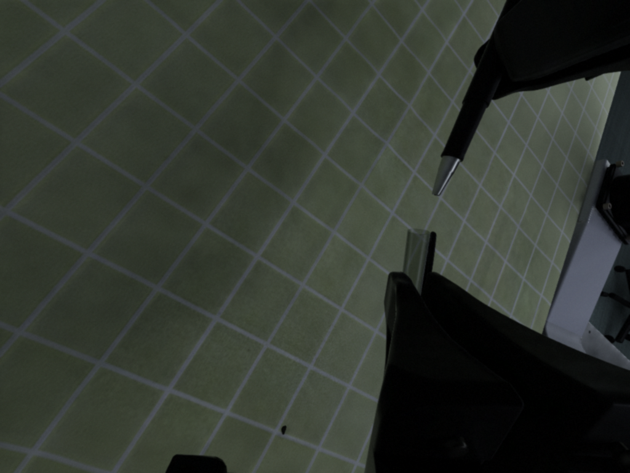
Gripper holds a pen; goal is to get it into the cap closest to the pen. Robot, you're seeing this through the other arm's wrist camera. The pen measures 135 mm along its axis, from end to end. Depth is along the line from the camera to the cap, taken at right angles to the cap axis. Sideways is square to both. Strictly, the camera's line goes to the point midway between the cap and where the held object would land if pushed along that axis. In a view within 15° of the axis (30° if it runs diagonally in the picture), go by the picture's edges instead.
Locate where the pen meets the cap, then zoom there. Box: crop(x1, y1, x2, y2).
crop(350, 120, 510, 280)
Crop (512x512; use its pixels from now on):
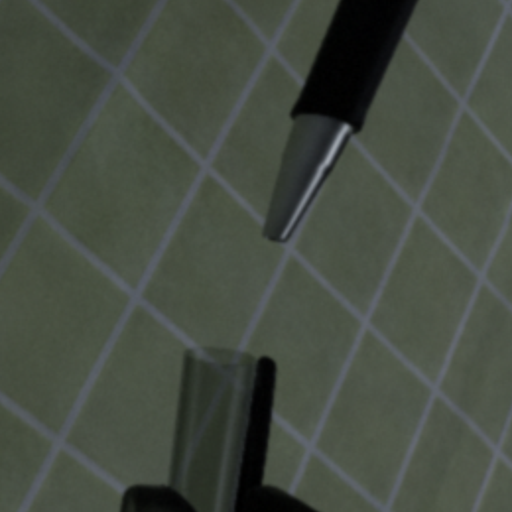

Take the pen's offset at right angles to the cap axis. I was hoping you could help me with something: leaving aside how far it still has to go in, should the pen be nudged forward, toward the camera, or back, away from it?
back

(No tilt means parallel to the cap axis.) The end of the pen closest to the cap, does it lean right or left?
It leans left.

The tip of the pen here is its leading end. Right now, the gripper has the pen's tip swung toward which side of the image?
Left

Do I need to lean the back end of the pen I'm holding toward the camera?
Yes.

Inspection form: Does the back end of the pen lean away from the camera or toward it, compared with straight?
The back end leans 12° away from the camera.

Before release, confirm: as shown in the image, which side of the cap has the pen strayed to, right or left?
Right

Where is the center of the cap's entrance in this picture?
(219, 355)

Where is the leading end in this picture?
(273, 239)

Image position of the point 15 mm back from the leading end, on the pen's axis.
(323, 126)

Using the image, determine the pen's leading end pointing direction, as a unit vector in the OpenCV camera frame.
[-0.32, 0.93, 0.19]

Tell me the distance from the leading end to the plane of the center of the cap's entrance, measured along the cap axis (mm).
17.2

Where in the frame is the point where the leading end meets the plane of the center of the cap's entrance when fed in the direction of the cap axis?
(253, 365)

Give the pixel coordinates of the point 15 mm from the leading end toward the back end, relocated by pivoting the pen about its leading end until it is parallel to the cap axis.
(292, 119)
